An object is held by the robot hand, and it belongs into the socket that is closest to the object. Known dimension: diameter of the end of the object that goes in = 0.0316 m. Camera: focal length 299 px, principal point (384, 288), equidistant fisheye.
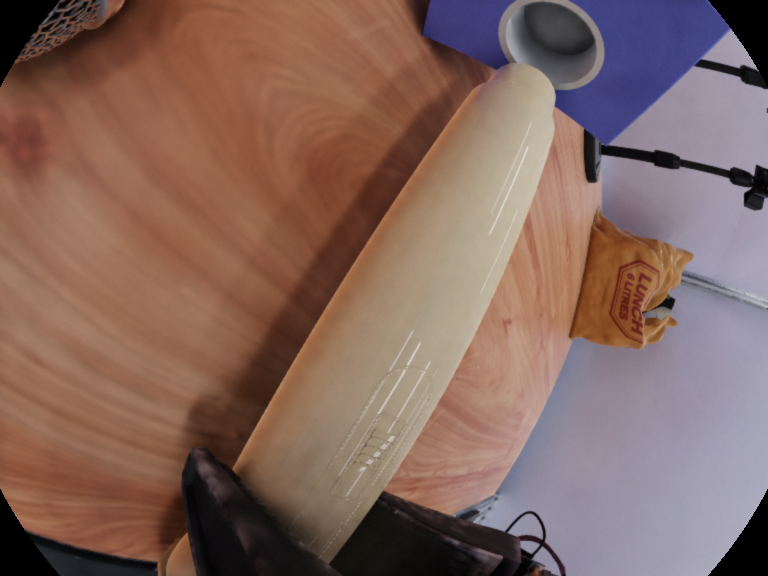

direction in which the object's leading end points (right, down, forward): [0.50, -0.85, 0.17]
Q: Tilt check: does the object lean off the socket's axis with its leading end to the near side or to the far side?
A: near side
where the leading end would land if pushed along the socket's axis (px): (525, 86)
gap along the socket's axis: 3.5 mm
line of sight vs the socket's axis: 21 deg
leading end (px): (523, 90)
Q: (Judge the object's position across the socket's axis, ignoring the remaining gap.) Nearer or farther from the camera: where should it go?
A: nearer
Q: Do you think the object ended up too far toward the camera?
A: No
